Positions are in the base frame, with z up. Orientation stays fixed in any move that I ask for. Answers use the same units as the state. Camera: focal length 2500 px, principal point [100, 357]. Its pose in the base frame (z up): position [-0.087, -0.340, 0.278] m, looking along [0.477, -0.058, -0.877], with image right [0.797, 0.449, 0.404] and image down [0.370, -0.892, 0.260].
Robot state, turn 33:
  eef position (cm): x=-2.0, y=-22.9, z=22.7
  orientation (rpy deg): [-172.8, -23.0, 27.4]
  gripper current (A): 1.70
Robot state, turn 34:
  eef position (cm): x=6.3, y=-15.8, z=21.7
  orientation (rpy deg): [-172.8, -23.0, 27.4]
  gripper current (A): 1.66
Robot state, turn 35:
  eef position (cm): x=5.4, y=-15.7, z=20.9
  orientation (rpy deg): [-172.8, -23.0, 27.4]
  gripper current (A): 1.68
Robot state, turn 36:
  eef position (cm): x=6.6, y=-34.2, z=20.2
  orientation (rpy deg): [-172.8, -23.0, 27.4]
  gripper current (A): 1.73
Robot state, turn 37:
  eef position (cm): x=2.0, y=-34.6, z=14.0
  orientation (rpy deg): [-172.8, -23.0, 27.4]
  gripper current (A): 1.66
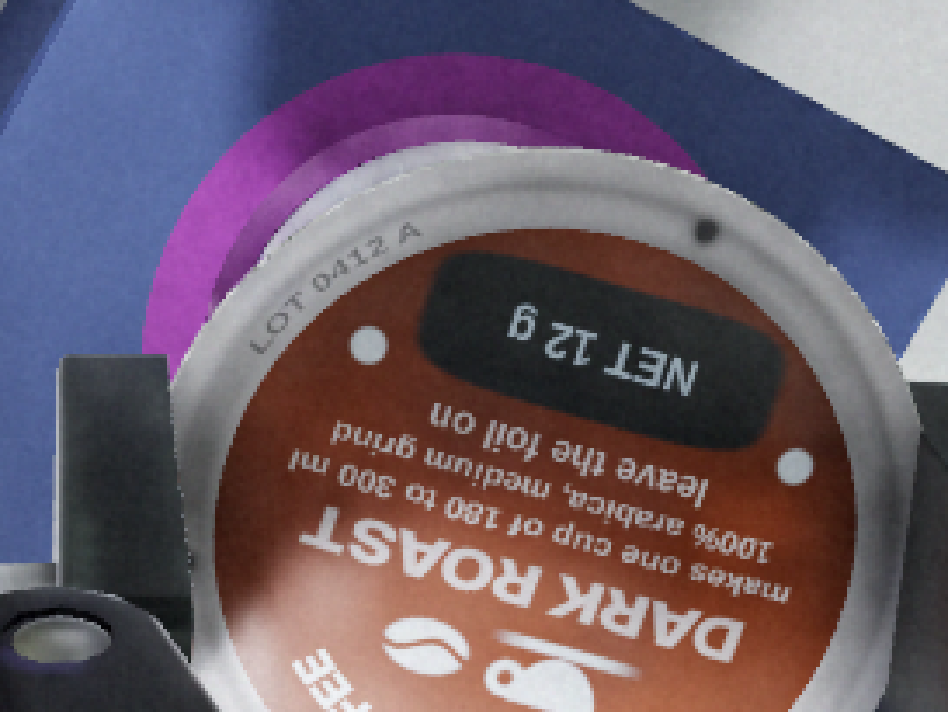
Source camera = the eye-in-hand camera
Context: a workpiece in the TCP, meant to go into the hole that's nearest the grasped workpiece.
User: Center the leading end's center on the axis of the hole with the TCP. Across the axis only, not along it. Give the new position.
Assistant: x=2.0, y=-34.6, z=14.0
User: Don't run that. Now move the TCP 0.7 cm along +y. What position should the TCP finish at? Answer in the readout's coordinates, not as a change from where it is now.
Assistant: x=2.0, y=-33.9, z=14.0
